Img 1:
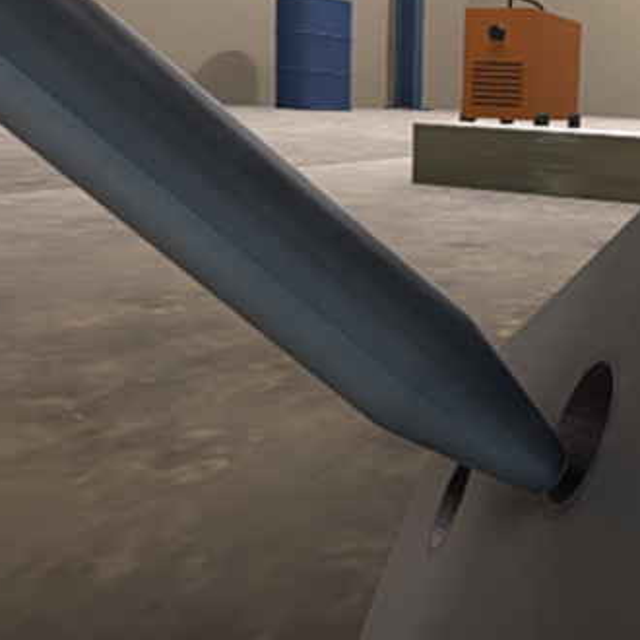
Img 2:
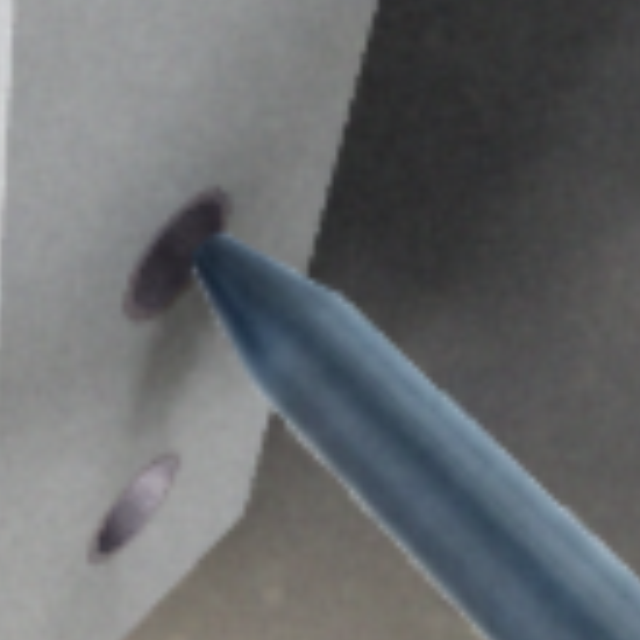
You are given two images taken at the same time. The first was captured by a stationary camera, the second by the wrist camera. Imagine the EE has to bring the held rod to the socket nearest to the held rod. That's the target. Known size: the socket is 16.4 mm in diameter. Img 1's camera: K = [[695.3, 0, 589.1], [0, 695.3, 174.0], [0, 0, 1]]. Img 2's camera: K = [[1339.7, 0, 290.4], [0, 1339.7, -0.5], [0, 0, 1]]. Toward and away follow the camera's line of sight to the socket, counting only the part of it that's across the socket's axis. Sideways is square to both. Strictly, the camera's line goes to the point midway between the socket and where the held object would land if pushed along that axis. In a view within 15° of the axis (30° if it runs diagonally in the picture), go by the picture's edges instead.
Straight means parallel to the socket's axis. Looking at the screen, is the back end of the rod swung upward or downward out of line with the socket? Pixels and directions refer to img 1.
upward
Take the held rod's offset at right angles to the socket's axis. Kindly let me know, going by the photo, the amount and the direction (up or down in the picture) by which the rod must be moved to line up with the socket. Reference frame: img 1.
Up, 5.5 mm
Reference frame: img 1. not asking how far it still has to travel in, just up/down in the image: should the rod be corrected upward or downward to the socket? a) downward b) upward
b
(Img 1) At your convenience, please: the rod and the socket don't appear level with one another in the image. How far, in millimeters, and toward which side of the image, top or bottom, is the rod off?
Toward the bottom, 5.5 mm
